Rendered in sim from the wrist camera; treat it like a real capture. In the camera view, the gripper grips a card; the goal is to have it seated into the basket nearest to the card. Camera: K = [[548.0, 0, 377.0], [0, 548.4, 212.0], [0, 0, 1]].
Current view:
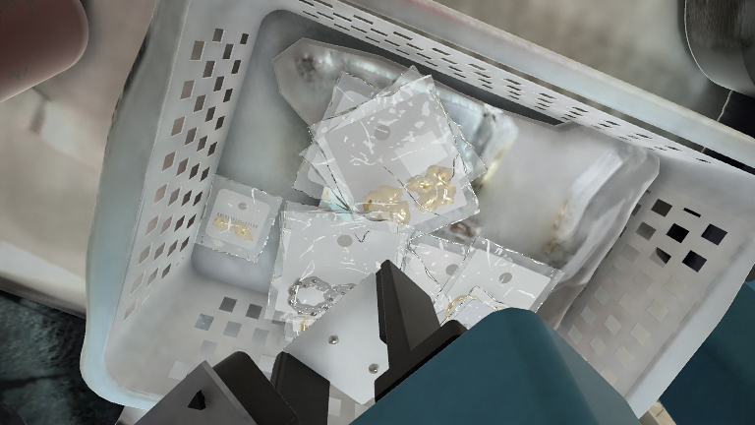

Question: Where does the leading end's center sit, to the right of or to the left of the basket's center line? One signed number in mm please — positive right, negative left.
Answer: -29
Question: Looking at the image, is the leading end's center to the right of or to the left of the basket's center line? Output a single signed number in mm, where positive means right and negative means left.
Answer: -29
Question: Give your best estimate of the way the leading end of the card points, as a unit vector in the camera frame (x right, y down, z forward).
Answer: [-0.08, -0.45, 0.89]
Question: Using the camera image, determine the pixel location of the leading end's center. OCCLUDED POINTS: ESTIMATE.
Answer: x=366, y=342
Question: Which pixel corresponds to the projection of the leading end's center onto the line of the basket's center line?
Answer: x=437, y=309
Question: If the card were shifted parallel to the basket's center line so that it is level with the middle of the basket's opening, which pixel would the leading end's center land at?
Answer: x=364, y=319
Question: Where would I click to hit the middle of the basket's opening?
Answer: x=431, y=288
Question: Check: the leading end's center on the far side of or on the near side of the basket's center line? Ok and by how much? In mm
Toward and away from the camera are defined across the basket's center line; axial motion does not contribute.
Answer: Far side, 9 mm
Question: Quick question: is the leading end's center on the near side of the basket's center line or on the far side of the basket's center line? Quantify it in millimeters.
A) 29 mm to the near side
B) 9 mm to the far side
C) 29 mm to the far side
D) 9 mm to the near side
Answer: B
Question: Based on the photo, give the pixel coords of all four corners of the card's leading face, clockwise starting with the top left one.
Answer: x=282, y=348, x=371, y=271, x=449, y=336, x=362, y=404
